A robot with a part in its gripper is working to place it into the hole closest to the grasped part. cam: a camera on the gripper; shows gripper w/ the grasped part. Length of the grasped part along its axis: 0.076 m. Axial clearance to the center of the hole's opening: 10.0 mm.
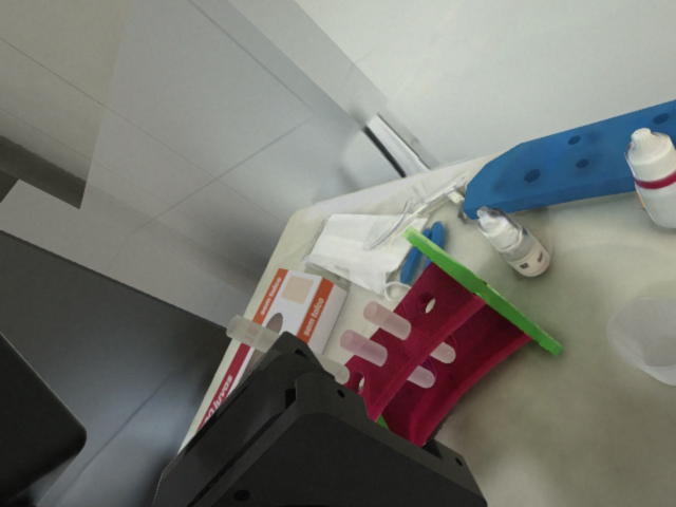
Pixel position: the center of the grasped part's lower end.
[346, 377]
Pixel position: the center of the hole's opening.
[355, 381]
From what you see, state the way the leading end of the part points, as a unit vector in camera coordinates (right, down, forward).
[0.72, 0.49, 0.48]
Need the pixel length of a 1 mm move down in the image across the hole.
1.8
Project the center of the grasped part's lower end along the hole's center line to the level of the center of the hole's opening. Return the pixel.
[358, 383]
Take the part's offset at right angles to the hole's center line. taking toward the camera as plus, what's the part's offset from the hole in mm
+3 mm
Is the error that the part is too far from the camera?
No
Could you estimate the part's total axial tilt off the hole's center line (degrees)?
1
